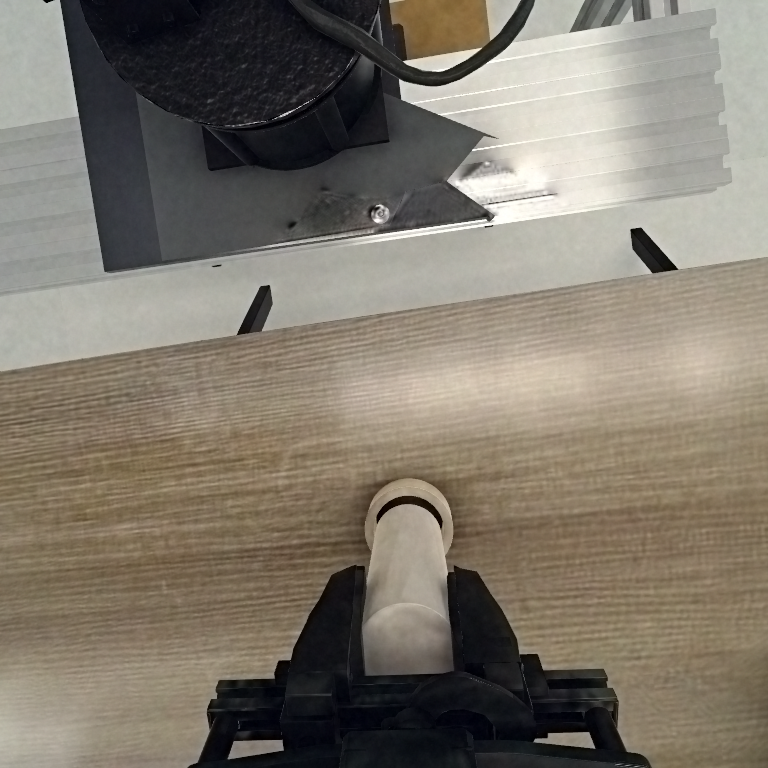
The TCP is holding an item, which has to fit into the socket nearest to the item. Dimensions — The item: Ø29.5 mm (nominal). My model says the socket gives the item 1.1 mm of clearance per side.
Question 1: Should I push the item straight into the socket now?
Yes. It's lined up and straight, so guide it straight in.
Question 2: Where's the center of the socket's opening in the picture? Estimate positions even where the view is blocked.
(408, 530)
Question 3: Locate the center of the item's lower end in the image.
(408, 536)
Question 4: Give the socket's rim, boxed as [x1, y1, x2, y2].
[374, 496, 443, 564]
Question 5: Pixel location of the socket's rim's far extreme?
(406, 564)
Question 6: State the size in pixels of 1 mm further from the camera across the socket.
2.1
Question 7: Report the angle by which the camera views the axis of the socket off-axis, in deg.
19
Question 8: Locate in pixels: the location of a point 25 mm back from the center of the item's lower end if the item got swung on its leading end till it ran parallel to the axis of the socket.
(406, 558)
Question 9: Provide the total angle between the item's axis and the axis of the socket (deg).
1
